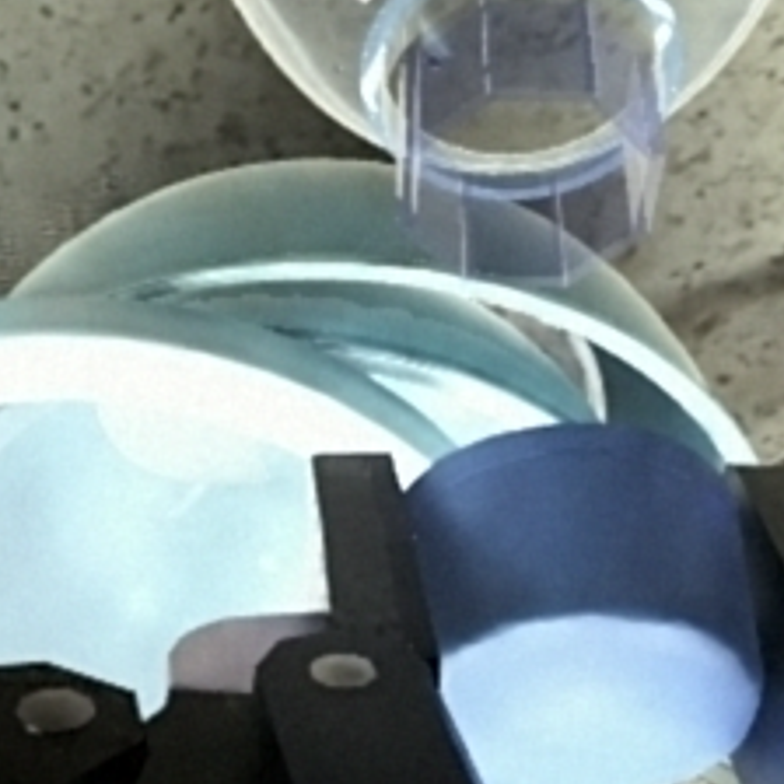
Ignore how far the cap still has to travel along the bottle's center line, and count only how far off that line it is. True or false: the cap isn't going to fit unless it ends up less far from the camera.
True
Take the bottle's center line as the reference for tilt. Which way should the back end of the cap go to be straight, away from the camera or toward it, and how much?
Toward the camera, 2 degrees.
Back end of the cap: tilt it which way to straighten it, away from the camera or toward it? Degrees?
Toward the camera, 2°
